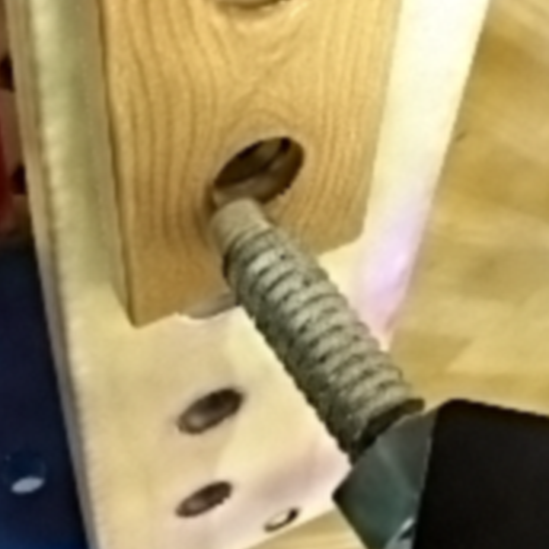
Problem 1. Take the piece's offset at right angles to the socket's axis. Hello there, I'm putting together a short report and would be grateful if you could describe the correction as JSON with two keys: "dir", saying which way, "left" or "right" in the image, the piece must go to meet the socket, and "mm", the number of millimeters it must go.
{"dir": "right", "mm": 6.0}

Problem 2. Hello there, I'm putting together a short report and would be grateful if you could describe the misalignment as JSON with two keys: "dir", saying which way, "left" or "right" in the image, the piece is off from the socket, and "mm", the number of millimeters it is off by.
{"dir": "left", "mm": 6.0}

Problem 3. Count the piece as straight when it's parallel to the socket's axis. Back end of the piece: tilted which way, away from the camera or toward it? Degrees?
Toward the camera, 2°

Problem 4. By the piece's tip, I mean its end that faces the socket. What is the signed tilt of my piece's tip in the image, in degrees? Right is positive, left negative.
-2°

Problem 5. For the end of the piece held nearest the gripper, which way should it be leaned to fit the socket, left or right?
left
